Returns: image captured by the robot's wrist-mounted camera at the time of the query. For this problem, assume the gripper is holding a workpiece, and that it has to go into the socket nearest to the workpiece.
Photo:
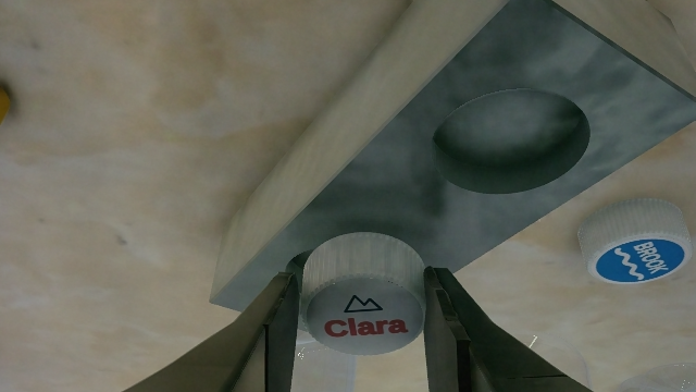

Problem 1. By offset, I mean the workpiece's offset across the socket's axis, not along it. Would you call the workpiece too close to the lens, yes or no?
Yes
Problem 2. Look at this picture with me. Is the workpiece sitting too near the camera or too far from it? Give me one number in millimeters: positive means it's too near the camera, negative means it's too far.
+13 mm
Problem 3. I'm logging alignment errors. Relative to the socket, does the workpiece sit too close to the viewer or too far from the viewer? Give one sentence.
It sits too close to the viewer.
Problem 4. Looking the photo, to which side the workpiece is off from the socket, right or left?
Right
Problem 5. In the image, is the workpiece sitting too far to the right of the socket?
Yes
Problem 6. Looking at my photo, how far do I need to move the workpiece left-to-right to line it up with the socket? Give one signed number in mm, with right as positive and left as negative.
-6 mm
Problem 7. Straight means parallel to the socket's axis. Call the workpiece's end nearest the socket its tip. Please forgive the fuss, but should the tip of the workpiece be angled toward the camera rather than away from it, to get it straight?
Yes
